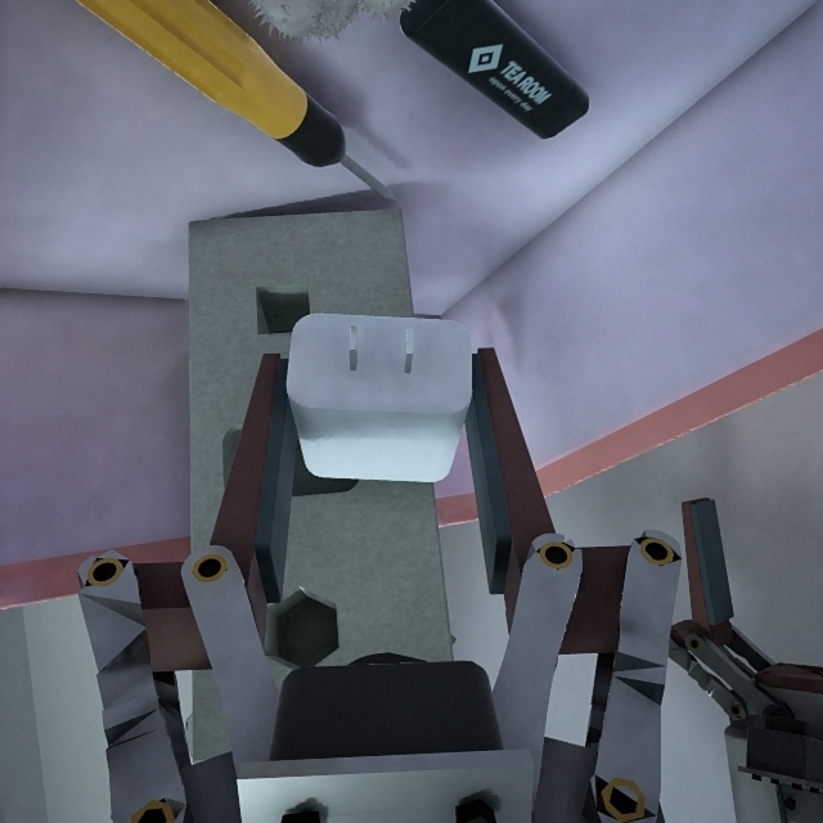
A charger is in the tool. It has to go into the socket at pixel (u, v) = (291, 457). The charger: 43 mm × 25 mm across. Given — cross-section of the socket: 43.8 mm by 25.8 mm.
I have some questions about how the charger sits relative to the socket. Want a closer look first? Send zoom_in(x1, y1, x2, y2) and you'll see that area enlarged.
zoom_in(130, 230, 620, 720)
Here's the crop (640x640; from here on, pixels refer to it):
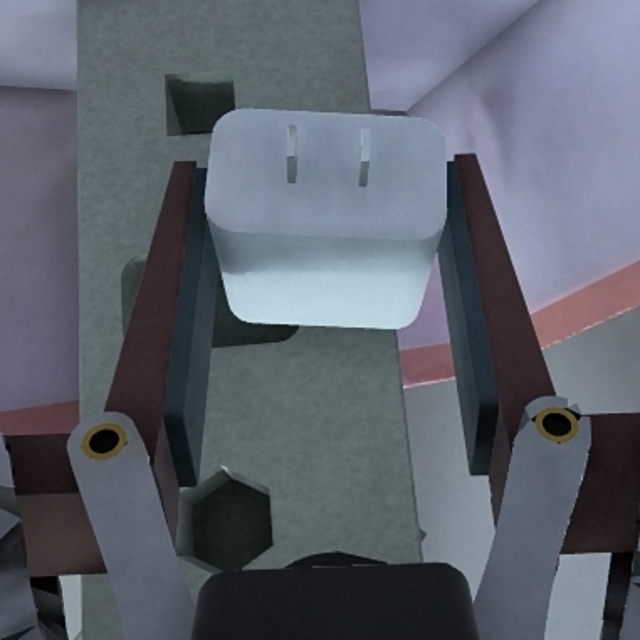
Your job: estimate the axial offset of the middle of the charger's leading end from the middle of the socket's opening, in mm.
23 mm
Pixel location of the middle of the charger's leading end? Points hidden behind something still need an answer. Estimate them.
[325, 275]
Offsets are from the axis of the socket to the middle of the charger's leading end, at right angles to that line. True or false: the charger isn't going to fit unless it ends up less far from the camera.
False
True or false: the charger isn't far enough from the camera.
True
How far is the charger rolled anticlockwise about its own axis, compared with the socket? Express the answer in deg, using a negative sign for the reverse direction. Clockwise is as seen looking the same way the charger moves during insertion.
-8
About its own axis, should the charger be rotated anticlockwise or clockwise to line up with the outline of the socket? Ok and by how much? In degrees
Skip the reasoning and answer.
anticlockwise, 8 degrees
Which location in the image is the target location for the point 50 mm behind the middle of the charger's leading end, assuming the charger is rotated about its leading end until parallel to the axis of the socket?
[329, 195]
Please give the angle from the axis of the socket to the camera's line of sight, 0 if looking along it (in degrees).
16 degrees
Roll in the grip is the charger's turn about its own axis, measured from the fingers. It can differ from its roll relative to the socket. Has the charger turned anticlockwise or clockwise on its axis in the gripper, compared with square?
clockwise
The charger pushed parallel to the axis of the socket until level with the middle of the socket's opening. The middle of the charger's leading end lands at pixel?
[324, 301]
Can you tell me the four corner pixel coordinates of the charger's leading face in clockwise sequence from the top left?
[235, 221], [420, 229], [419, 331], [226, 323]
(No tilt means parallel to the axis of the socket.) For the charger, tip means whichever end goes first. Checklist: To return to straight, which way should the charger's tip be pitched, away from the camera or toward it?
The tip should be pitched 5° away from the camera.
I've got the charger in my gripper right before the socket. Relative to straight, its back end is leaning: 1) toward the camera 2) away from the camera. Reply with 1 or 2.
2
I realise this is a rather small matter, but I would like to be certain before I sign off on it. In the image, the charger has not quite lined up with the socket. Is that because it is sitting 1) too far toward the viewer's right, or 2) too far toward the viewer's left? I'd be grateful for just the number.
1
